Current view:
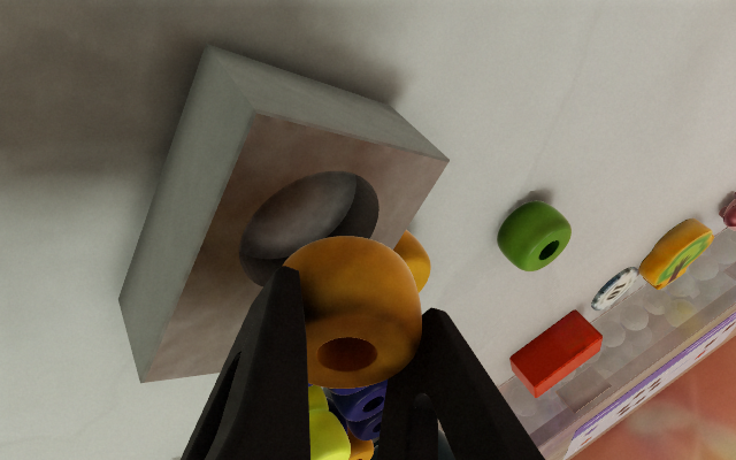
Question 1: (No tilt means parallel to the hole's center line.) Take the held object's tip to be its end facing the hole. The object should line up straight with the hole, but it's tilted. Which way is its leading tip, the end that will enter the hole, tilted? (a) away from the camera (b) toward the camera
a
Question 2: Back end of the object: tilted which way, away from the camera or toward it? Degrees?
Toward the camera, 12.1°
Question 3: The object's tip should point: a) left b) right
a
